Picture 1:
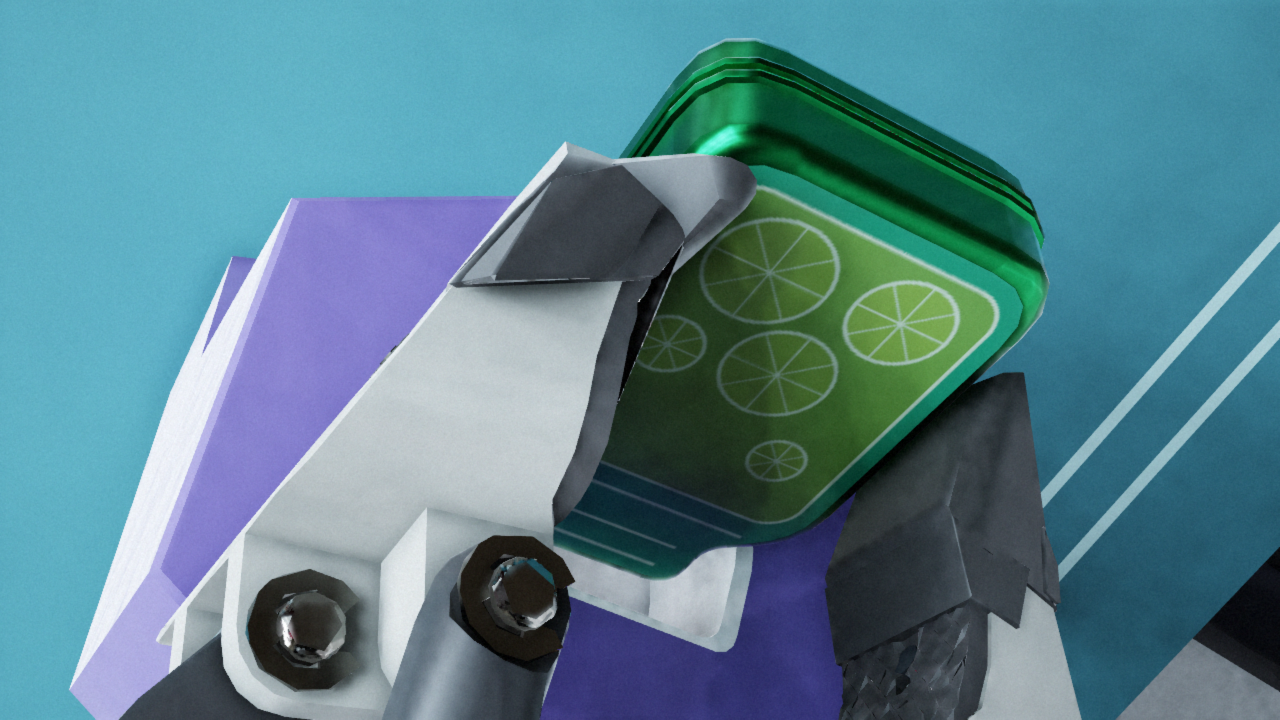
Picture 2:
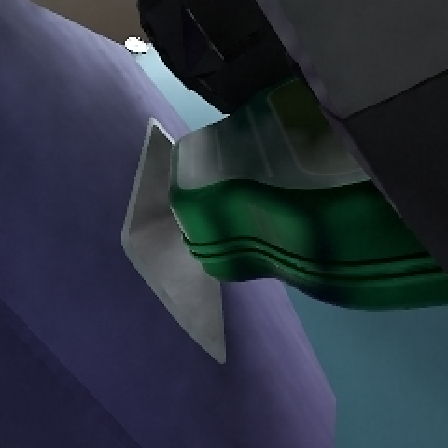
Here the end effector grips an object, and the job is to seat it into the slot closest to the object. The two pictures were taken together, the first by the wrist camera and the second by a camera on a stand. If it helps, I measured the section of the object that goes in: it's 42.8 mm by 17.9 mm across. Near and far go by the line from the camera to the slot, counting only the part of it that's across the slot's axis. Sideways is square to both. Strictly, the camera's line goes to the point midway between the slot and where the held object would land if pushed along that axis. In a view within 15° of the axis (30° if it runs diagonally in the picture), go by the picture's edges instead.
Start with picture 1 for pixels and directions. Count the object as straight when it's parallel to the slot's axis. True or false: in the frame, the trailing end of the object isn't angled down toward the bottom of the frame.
True

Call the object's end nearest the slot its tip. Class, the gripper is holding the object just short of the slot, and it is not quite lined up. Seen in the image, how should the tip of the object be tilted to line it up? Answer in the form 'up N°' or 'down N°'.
up 7°

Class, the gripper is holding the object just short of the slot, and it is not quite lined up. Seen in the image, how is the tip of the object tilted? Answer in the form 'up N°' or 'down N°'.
down 7°

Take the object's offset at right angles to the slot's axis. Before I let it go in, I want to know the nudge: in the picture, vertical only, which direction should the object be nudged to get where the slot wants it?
Up

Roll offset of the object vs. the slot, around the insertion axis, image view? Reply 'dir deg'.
ccw 2

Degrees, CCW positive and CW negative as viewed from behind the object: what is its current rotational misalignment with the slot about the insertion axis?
2°

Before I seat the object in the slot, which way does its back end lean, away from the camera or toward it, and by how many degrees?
Away from the camera, by 10 degrees.

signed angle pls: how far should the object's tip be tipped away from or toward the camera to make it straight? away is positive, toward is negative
+10°
